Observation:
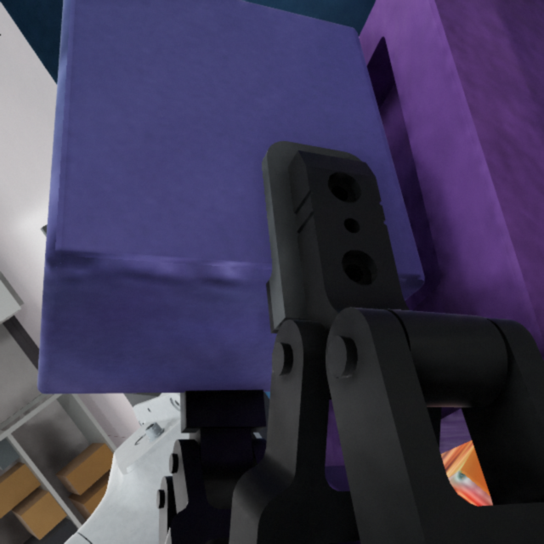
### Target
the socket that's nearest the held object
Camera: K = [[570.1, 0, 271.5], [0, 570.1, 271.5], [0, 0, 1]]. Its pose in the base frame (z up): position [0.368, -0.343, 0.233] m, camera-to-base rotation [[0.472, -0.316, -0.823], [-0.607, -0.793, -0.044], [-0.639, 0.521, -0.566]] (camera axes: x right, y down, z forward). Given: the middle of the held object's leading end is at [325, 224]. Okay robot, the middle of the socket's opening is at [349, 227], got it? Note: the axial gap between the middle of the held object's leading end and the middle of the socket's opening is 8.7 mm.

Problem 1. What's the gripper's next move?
Tilt the held object's tail end 6° away from the viewer, pivoting on its leading end. Shift the held object 4 mm away from the viewer. Then push it straight in.

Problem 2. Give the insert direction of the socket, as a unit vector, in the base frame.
[0.21, -0.66, -0.72]

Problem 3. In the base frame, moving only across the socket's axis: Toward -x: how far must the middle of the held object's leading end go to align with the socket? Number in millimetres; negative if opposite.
+4

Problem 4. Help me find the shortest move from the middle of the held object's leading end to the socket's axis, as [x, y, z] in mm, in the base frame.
[-4.0, 0.8, -1.9]

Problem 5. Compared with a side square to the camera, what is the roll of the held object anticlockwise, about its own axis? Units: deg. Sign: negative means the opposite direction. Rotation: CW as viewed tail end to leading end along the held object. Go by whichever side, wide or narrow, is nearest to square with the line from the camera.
+35
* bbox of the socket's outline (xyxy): [298, 32, 442, 397]
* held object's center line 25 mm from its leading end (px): [238, 215]
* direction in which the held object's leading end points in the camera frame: [0.93, 0.06, 0.37]
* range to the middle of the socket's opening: 16.4 cm
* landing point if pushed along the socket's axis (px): [355, 227]
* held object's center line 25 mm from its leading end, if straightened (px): [235, 213]
